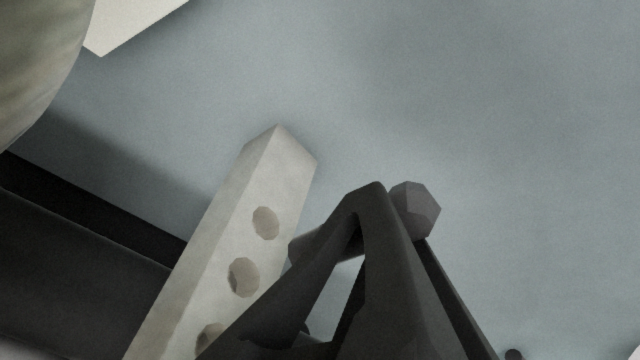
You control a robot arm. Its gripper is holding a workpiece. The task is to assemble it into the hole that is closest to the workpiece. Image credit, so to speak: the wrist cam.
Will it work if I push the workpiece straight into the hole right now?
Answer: Not yet. Tilt the workpiece's back end 3° down in the image and 3° towards the camera, pivoting on its leading end. Shift the workpiece 1 mm down in the image and 5 mm towards the camera. Then push it straight in.
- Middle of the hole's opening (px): (244,277)
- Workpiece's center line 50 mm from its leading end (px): (413,210)
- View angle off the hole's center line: 39°
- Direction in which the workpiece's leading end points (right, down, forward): [-0.75, 0.40, 0.52]
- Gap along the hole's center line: 31 mm
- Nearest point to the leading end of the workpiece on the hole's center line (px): (294,260)
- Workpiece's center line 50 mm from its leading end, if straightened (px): (413,219)
